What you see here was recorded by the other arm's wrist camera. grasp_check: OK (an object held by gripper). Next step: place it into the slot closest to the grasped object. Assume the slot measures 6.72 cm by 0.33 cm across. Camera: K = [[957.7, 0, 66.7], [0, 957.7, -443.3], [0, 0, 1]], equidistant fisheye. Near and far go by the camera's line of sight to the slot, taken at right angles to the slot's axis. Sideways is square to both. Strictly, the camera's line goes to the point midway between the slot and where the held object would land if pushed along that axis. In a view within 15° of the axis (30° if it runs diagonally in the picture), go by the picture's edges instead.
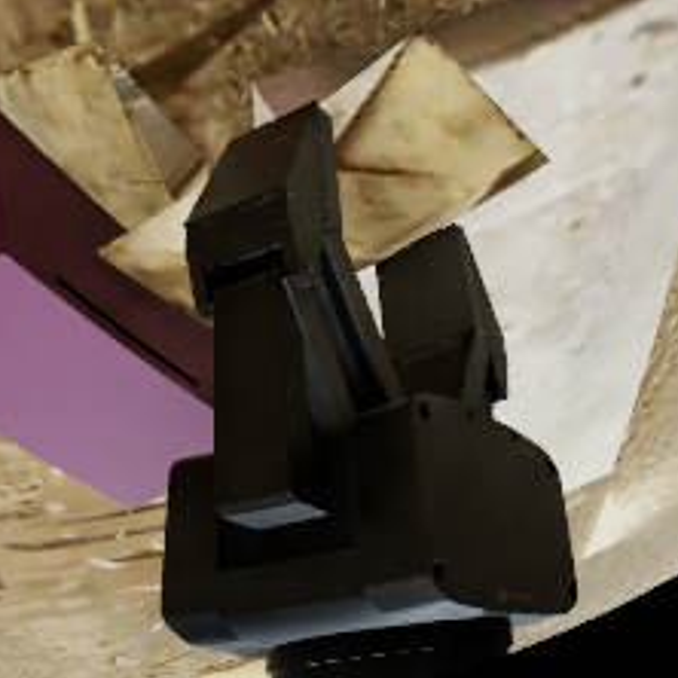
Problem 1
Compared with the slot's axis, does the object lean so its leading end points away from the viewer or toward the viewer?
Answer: Away
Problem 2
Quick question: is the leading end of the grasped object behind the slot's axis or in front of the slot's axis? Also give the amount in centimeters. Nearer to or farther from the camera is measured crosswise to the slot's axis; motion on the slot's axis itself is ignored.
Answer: Hard to tell from this view: probably between 3.1 cm behind and 4.2 cm behind. I'd look again from closer, or from another side.
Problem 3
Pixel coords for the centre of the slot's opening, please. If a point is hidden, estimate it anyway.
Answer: (132, 337)
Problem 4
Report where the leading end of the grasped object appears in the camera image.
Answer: (163, 296)
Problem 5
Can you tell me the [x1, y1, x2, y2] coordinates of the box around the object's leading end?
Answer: [96, 250, 223, 334]
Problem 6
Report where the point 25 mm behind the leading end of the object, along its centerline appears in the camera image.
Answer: (236, 260)
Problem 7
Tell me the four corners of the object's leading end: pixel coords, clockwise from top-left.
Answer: (96, 250), (222, 329), (223, 334), (97, 256)
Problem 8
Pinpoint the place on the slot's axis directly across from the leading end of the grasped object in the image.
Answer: (144, 331)
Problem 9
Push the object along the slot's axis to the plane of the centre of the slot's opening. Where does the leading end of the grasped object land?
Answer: (152, 302)
